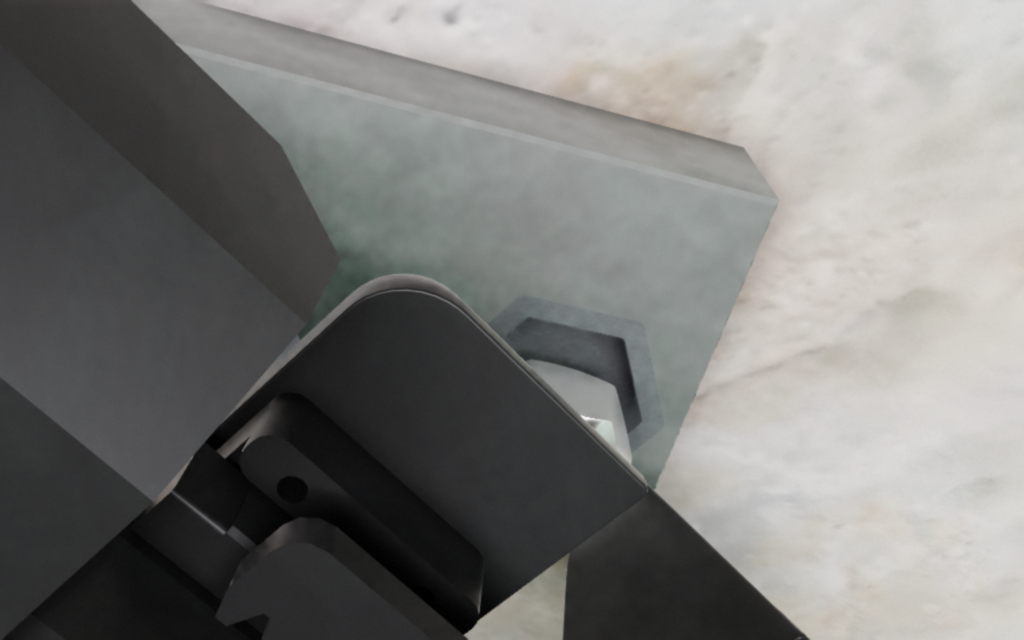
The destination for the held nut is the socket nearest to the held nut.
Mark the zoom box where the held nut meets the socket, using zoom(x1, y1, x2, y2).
zoom(390, 200, 750, 560)
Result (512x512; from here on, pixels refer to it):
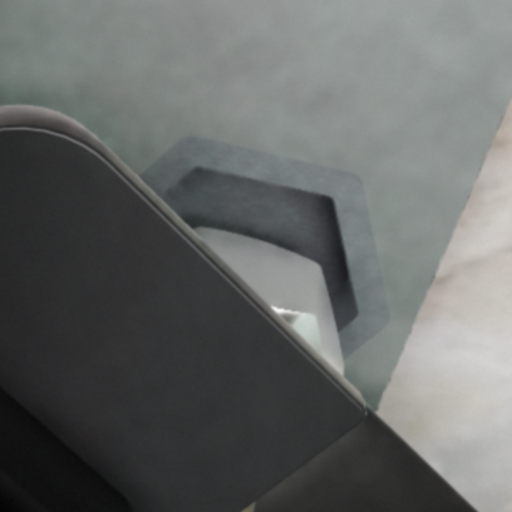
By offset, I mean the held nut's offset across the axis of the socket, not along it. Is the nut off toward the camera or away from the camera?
away from the camera
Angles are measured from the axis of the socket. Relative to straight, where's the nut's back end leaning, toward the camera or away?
It's leaning toward the camera.
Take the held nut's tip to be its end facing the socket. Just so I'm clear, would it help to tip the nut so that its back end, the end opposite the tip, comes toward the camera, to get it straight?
No
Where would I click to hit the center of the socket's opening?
(227,286)
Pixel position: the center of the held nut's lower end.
(228,323)
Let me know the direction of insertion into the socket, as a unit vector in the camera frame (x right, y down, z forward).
[-0.05, -0.48, 0.87]
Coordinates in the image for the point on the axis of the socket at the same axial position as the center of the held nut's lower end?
(229,305)
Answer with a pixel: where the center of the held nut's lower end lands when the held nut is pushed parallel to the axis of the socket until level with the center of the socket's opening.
(225,304)
